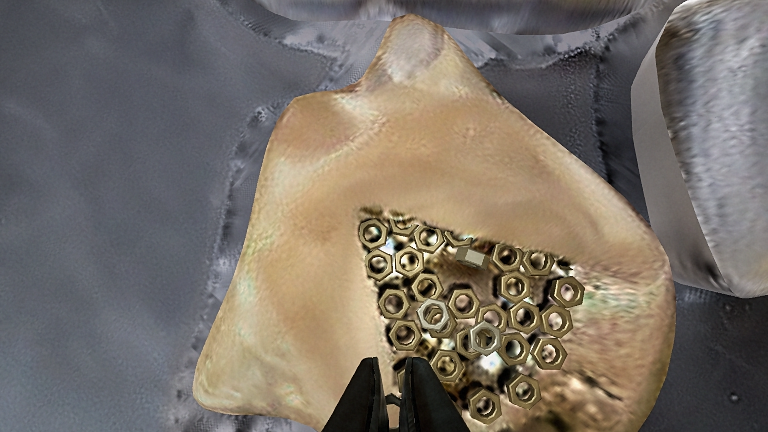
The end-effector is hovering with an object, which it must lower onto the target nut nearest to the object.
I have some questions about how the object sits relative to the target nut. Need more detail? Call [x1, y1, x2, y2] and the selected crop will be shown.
[260, 192, 500, 432]
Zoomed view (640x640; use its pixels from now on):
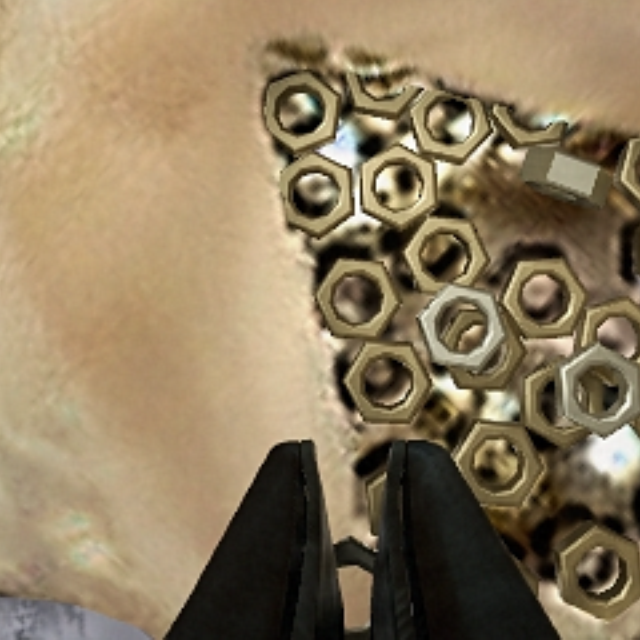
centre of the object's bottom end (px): (350, 595)
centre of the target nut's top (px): (499, 465)
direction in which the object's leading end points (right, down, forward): [0.02, 0.32, 0.95]
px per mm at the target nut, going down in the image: 10.6
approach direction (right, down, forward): [0.00, 0.19, 0.98]

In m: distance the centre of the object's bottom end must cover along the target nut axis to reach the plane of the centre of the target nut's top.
Unclear when looking along the axis: about 0.0120 to 0.0260 m. A side view would settle it.
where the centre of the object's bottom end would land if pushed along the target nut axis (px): (346, 544)

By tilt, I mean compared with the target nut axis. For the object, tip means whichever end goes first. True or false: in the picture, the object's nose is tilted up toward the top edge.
False

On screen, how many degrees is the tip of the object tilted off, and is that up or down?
8°, down

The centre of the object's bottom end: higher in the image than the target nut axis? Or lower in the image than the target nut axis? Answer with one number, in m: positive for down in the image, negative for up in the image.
0.0074

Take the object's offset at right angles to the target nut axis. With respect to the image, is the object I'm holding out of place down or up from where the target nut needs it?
down

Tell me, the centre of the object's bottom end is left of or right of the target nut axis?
left

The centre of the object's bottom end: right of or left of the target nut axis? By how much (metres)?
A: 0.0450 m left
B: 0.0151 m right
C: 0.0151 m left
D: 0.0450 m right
C
